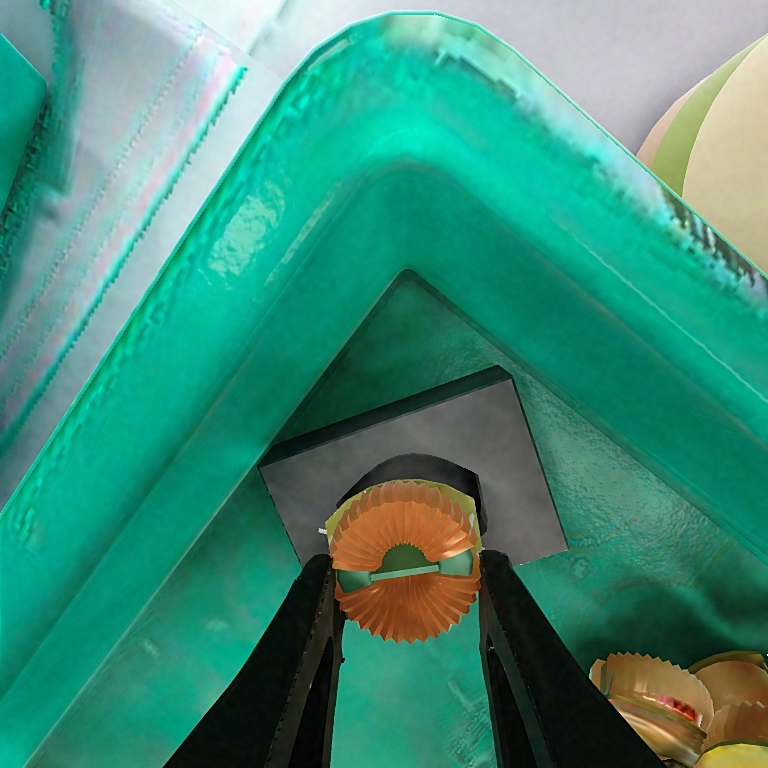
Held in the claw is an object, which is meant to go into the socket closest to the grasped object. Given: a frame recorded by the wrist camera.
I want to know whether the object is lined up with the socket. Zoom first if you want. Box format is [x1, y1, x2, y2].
[260, 420, 550, 710]
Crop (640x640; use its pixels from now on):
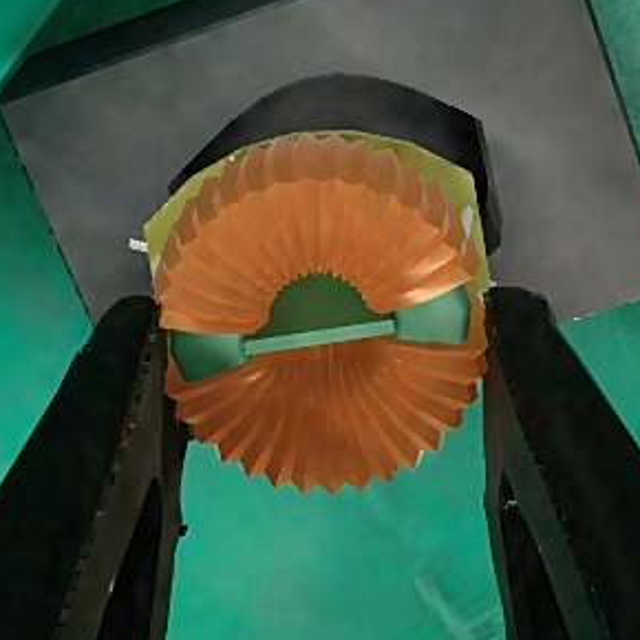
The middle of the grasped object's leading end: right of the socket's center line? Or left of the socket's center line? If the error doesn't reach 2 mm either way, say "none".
Left
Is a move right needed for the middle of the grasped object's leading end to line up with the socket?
Yes
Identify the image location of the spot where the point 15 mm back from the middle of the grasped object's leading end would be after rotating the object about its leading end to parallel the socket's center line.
[318, 357]
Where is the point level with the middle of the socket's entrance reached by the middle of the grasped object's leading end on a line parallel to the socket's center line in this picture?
[314, 208]
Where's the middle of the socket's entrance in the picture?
[342, 206]
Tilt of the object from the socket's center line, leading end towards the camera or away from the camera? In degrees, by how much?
Away, 7 deg
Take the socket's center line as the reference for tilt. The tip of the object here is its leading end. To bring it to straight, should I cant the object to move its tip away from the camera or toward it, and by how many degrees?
Tip toward the camera, 7°
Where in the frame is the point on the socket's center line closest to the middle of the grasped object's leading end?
[347, 266]
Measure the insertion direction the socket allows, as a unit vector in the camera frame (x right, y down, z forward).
[0.03, -0.19, 0.98]
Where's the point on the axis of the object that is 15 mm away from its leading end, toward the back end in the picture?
[314, 338]
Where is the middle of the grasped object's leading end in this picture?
[316, 268]
